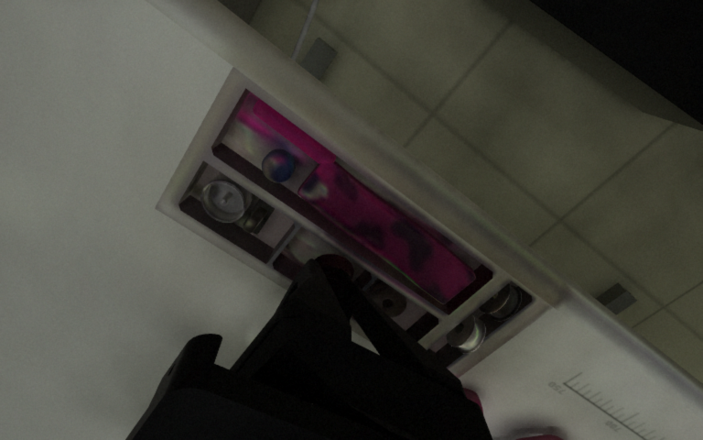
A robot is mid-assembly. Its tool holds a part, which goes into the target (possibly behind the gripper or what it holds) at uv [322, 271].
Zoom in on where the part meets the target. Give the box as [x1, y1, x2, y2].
[220, 130, 460, 370]
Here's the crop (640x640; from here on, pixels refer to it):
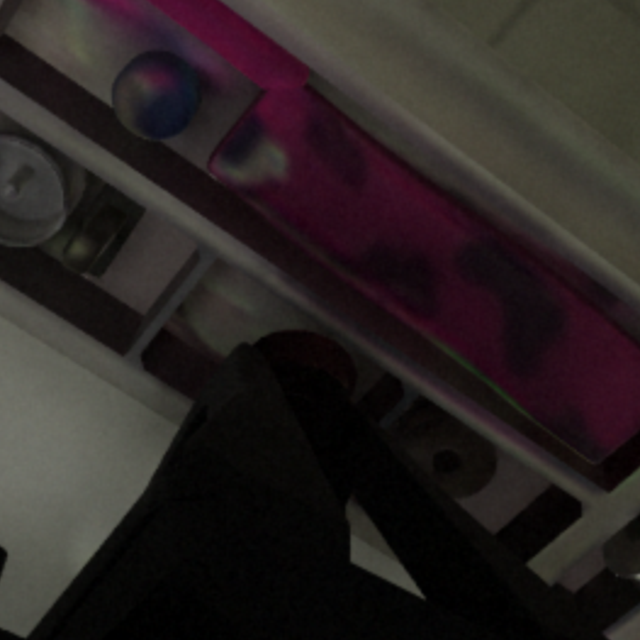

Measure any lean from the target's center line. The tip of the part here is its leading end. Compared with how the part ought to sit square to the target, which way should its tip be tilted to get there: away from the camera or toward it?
Away from the camera

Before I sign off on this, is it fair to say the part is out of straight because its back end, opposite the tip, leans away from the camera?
Yes

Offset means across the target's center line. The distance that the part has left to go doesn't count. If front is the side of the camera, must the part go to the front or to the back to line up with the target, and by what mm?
To the back, 5.9 mm.
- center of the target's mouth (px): x=272, y=375
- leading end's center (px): x=300, y=371
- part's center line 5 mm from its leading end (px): x=296, y=391
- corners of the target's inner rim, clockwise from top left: x=217, y=256, x=413, y=388, x=321, y=481, x=132, y=363
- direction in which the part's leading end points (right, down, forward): [0.09, -0.61, 0.79]
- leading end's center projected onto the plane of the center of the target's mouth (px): x=303, y=355
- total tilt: 11°
